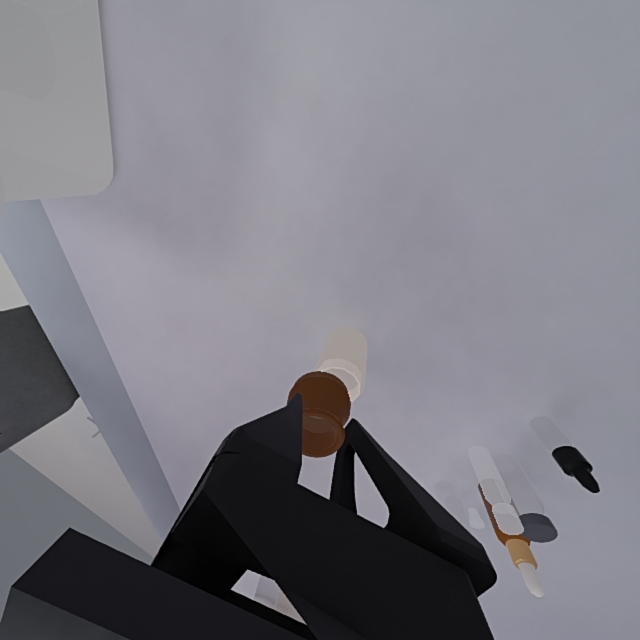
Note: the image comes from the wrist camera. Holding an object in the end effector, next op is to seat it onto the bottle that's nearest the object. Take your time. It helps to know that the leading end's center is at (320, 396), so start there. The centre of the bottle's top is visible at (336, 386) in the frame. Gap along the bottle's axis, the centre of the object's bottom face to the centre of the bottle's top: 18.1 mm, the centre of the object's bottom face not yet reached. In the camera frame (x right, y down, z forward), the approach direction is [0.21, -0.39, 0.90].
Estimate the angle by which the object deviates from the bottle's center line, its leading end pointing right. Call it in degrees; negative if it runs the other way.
-6
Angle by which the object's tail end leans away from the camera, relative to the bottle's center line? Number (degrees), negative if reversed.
-5
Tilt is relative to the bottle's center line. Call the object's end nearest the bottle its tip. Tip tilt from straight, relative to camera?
5° away from the camera.
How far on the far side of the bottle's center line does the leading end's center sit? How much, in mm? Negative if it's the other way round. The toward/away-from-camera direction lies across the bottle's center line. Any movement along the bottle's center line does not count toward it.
-2.8
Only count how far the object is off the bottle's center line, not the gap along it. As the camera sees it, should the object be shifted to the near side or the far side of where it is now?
the far side
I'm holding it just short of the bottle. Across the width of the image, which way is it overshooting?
To the left.
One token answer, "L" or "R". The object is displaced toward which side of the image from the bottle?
L
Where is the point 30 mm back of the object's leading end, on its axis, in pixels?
(314, 430)
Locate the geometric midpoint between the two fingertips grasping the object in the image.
(321, 413)
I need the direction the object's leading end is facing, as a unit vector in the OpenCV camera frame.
[0.10, -0.33, 0.94]
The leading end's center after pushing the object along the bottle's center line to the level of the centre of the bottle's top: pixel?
(325, 379)
